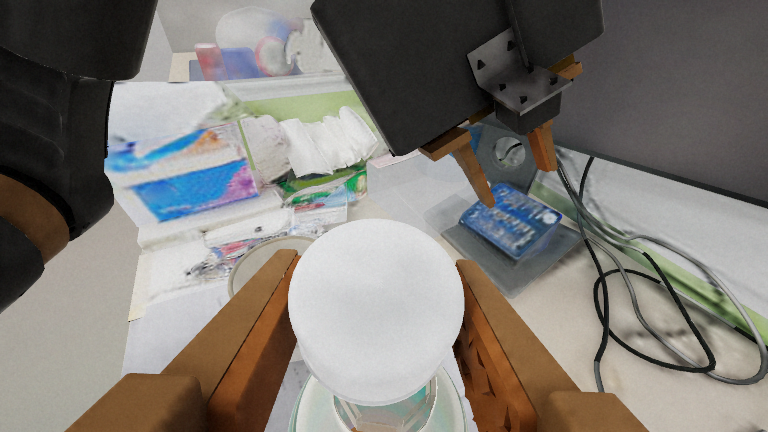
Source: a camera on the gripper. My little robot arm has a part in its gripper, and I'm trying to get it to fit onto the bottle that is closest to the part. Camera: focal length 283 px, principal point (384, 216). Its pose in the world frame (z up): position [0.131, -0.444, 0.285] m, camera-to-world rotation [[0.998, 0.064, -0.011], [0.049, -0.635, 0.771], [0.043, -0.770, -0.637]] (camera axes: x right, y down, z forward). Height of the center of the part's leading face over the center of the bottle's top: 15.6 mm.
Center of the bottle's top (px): (385, 364)
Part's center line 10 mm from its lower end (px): (376, 298)
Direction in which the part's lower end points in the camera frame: [-0.07, 0.65, 0.75]
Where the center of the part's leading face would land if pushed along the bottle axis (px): (372, 353)
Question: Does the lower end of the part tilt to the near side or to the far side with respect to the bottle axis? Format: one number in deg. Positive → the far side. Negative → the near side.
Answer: +9
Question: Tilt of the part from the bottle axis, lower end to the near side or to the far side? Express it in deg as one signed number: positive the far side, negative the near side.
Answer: +9
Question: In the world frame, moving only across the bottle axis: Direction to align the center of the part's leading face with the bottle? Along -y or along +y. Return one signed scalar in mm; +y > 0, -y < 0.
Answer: -2
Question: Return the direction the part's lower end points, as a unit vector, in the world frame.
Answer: [-0.03, 0.16, -0.99]
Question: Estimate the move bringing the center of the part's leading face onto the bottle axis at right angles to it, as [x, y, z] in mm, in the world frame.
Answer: [3.2, -2.4, 0.0]
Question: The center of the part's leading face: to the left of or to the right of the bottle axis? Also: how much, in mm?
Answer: 3 mm left
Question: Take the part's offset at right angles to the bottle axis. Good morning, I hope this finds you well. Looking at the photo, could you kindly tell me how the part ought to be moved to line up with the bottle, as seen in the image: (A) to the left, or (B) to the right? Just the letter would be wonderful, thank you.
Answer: B
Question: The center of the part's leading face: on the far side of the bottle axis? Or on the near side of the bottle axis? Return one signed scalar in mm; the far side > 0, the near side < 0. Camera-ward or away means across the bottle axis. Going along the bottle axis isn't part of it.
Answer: +2
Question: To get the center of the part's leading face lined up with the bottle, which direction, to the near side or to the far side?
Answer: Near side
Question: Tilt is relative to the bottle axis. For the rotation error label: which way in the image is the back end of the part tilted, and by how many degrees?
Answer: Right, 2°
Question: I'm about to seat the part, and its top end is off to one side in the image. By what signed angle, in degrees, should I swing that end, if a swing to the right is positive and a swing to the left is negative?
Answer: -2°
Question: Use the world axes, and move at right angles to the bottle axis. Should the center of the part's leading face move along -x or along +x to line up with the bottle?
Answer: +x
